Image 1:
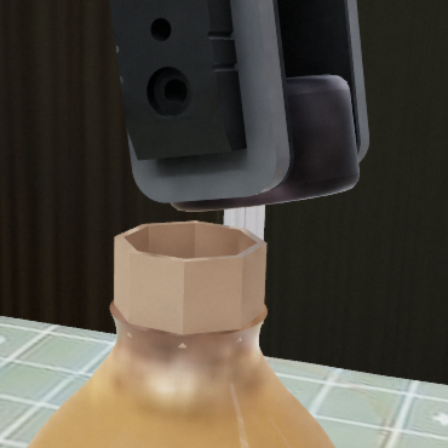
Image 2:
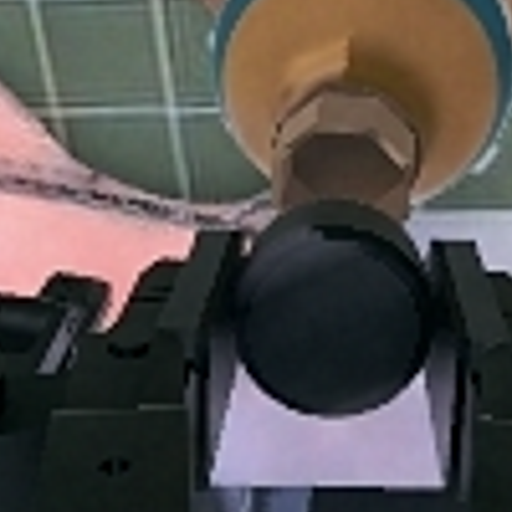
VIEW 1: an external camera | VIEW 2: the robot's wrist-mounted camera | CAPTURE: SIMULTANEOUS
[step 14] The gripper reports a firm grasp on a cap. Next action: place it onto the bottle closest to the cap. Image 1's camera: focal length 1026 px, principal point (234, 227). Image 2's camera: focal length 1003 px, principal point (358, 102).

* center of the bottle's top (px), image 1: (190, 239)
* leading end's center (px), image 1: (265, 199)
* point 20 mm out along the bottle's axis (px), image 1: (194, 117)
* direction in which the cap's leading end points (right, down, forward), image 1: [0.14, 0.99, 0.08]
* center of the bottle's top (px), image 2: (340, 188)
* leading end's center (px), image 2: (333, 283)
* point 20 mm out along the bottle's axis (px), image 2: (327, 257)
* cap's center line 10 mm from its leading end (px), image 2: (333, 308)
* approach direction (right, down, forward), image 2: [0.08, -0.42, 0.90]
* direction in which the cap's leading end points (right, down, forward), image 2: [-0.02, -0.20, 0.98]
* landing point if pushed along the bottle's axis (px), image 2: (338, 254)
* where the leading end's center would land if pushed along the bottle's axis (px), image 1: (262, 251)
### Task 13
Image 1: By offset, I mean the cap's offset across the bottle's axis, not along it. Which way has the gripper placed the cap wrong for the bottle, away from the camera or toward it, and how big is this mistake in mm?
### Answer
Toward the camera, 5.0 mm.
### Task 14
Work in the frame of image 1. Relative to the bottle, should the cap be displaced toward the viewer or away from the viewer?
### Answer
Away from the viewer
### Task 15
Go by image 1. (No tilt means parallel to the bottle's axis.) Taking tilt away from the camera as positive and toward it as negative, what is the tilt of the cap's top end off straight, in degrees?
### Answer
+10.3°
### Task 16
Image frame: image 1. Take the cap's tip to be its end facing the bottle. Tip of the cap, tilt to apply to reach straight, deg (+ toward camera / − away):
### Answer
-10.3°
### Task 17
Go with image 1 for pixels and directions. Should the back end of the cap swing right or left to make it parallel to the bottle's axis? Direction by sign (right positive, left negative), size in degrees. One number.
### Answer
10.2
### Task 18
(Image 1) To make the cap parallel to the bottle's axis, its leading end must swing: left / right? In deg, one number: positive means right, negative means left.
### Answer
-10.2
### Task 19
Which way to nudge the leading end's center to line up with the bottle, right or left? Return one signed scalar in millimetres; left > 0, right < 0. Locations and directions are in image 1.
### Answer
11.7
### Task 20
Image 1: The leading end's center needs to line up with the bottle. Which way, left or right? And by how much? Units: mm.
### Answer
11.7 mm left
